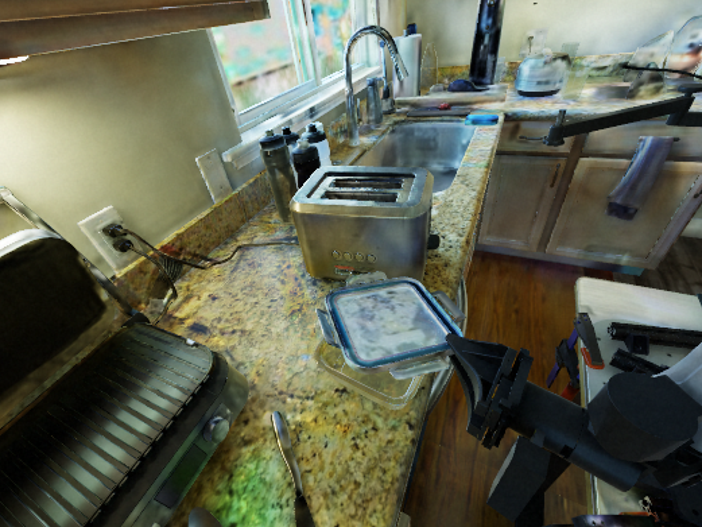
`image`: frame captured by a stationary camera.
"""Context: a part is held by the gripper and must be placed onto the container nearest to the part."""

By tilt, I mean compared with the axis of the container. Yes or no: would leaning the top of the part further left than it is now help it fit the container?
yes

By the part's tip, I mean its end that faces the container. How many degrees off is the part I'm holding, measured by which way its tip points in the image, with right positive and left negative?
-7°

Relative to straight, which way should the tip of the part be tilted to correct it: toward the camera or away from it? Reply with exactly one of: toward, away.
away

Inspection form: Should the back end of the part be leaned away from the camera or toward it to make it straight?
The back end should be leaned 8° toward the camera.

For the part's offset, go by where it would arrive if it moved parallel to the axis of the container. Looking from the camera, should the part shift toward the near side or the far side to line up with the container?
Near side

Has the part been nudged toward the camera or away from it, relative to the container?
Away from it

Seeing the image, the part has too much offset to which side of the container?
The right
